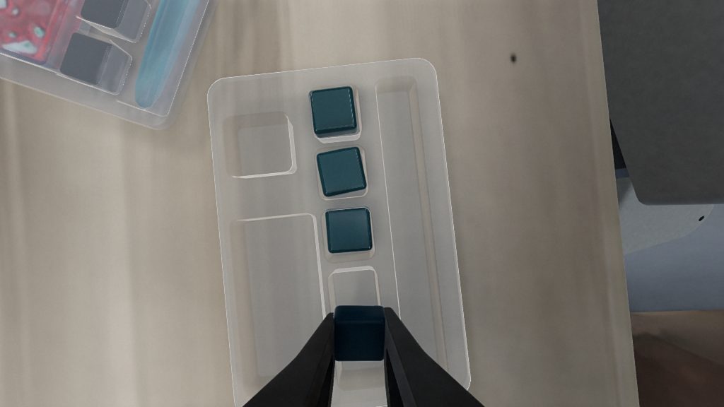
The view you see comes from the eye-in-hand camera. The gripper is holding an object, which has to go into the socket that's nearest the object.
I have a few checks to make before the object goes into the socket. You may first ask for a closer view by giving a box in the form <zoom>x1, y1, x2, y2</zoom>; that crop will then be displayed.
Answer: <zoom>270, 237, 440, 407</zoom>
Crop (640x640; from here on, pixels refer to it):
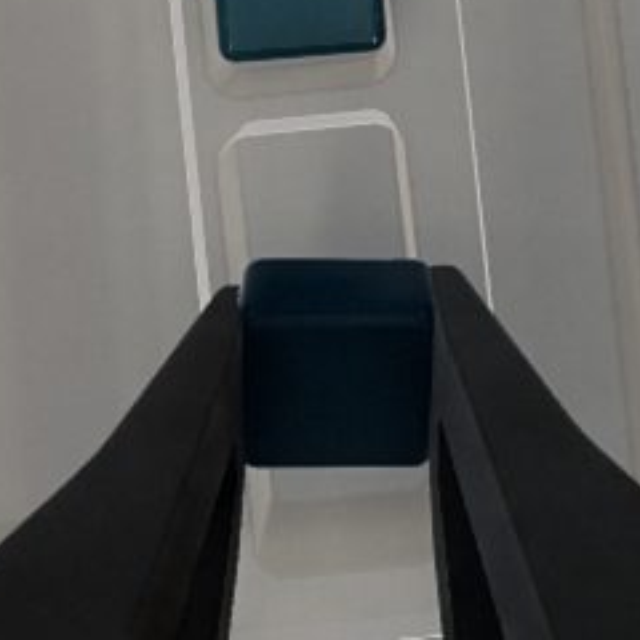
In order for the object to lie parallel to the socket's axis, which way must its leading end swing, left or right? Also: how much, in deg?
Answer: Right, 2.5°
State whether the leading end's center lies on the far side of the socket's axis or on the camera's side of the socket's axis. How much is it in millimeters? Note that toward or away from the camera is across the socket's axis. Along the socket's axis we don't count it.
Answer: Far side, 8.8 mm
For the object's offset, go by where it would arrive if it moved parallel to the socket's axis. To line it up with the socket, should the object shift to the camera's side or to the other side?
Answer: the camera's side
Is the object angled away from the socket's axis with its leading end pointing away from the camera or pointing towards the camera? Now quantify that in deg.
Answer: Towards, 17.8°
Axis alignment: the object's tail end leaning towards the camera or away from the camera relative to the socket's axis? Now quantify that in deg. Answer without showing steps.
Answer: Away, 17.8°
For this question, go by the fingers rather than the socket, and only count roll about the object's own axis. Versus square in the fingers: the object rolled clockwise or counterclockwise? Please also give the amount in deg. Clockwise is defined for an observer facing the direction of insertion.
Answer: Clockwise, 0.5°
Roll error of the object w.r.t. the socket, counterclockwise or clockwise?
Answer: Clockwise
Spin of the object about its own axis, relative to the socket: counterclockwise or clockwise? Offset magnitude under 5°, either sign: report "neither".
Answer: Clockwise
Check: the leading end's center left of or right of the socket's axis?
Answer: Right
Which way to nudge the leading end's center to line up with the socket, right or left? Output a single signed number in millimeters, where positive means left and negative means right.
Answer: 2.7
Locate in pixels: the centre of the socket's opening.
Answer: (318, 228)
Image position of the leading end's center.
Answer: (336, 327)
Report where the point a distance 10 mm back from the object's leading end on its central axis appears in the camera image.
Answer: (337, 399)
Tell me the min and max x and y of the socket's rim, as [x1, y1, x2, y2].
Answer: [213, 119, 423, 338]
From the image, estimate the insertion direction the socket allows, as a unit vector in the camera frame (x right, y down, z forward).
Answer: [0.00, 0.03, 1.00]
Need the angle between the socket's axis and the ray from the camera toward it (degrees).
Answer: 18.2°
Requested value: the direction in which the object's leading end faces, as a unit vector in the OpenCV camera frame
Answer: [-0.02, -0.28, 0.96]
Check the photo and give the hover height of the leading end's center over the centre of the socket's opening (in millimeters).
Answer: 5.6 mm
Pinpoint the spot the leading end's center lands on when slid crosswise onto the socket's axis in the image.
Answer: (316, 245)
